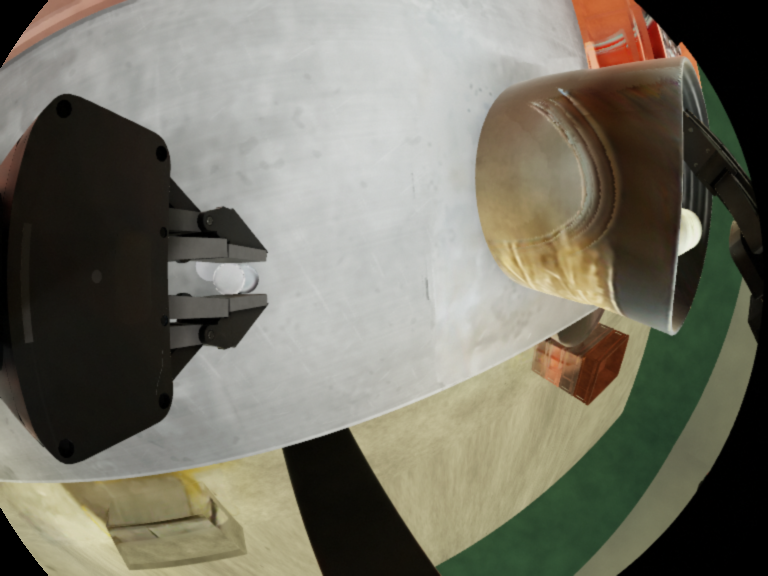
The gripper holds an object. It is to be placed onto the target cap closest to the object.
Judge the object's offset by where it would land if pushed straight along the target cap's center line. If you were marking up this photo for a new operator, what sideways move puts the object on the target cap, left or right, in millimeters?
Right, 8.0 mm
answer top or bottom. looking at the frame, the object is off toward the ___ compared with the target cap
top
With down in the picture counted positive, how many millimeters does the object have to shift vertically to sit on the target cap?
6.3 mm
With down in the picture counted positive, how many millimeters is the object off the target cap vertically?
-6.3 mm
